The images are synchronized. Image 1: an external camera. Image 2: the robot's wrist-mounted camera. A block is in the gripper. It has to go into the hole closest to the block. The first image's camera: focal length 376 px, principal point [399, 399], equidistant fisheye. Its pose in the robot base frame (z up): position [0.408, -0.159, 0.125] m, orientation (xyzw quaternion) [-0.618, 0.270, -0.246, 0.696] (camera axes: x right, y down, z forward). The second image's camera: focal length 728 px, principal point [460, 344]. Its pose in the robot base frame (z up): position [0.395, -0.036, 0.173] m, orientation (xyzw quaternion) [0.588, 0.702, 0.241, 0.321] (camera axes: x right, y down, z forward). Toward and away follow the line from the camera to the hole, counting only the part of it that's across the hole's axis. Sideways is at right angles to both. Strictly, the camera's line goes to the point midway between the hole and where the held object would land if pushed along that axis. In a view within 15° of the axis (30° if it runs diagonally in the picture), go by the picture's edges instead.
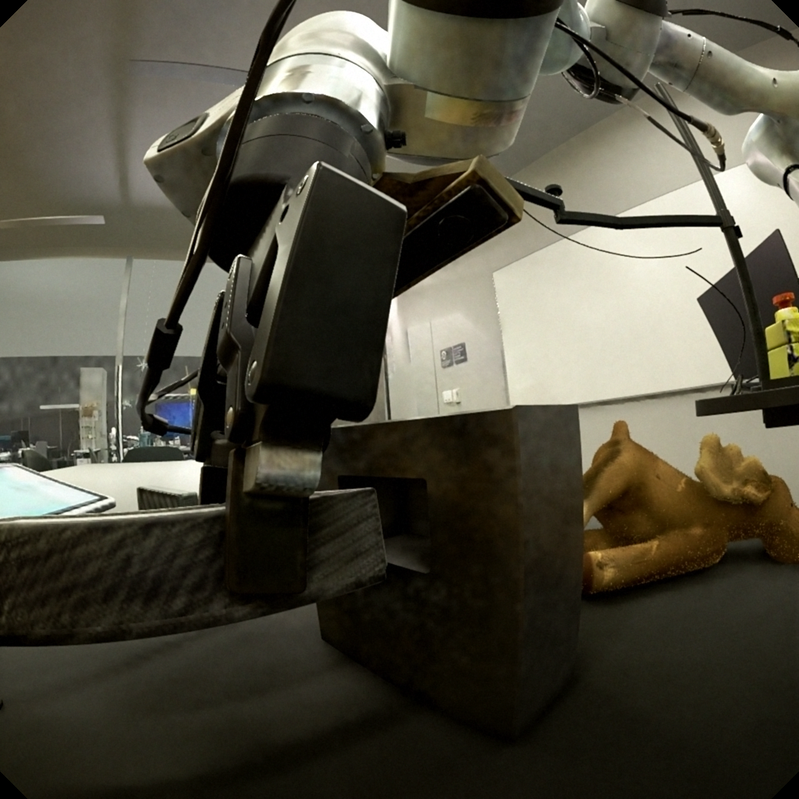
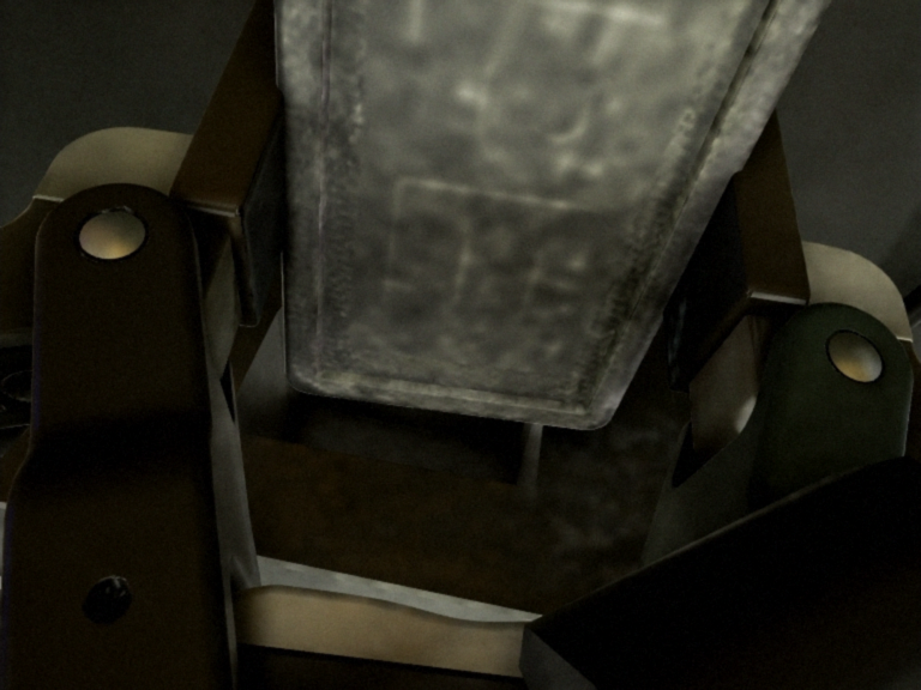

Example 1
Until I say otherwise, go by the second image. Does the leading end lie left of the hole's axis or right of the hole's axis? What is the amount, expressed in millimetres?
Right, 9 mm
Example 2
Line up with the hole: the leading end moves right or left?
Left
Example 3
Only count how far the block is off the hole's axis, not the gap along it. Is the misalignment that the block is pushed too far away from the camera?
Yes
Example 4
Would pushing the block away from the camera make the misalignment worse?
Yes
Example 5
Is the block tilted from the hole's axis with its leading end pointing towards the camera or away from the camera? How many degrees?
0°
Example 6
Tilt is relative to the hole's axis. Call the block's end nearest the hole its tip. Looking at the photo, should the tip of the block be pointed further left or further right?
It should be pointed further right.
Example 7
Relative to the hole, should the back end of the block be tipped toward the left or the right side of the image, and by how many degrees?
Toward the left side, 3 degrees
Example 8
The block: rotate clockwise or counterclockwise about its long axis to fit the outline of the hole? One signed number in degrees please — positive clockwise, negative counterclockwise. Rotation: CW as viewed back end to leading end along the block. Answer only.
6
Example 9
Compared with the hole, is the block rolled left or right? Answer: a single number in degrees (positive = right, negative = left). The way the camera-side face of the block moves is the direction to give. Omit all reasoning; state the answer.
6
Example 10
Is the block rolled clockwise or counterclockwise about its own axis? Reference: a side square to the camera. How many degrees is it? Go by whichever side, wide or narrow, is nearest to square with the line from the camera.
Counterclockwise, 5°
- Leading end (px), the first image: [347, 529]
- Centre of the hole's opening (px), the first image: [378, 519]
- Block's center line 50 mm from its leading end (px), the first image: [216, 554]
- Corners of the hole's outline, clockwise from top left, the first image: [337, 473], [426, 478], [432, 575], [344, 548]
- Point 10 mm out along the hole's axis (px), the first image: [357, 524]
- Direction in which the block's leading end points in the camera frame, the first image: [0.77, 0.00, 0.64]
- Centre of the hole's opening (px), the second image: [399, 382]
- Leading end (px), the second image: [453, 343]
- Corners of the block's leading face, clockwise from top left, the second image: [327, 260], [587, 301], [599, 439], [290, 394]
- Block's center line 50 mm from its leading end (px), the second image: [517, 62]
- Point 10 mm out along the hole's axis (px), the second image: [401, 344]
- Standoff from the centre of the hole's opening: 9 mm
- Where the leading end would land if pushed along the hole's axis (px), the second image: [449, 377]
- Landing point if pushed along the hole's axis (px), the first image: [366, 524]
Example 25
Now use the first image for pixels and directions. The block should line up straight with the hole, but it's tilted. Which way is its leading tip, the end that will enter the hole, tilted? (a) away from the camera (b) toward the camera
b
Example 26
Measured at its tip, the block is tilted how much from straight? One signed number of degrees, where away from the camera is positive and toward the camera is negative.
-3°
